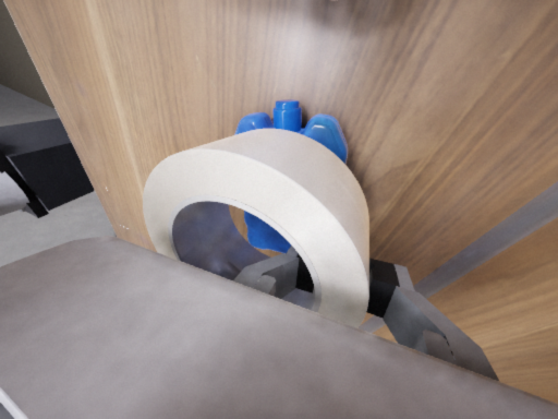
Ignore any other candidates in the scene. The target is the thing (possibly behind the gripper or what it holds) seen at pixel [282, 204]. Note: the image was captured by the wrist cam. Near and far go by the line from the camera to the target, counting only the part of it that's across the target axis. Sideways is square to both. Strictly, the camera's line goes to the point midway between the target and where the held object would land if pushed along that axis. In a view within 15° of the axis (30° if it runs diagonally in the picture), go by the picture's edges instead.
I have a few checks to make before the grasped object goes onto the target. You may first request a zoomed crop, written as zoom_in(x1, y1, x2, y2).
zoom_in(130, 0, 470, 340)
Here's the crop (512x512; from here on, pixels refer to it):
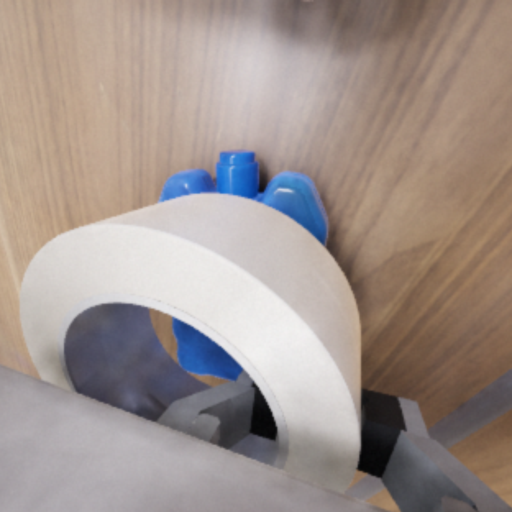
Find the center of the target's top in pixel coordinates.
(229, 307)
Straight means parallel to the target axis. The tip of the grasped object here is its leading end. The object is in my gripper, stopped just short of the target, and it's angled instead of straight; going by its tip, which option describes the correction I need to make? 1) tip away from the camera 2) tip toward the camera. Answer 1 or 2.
2
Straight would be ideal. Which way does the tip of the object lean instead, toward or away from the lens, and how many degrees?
Away from the lens, 3°
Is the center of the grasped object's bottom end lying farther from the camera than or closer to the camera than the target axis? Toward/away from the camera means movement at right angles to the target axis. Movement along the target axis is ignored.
Closer
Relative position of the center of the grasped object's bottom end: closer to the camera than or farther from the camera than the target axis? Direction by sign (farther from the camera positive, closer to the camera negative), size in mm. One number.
-9.4
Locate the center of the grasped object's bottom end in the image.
(220, 329)
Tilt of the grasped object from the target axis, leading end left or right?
Right
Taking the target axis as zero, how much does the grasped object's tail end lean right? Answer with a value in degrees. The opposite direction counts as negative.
-4
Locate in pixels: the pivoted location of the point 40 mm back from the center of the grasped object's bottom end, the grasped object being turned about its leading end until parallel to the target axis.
(179, 396)
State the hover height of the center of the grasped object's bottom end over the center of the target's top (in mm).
29.2 mm
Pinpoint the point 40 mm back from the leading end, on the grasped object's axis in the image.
(174, 389)
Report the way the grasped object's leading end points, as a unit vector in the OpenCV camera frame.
[0.38, -0.48, 0.79]
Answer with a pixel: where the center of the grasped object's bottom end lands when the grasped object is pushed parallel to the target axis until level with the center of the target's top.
(239, 297)
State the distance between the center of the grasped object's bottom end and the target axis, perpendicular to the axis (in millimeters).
9.5 mm
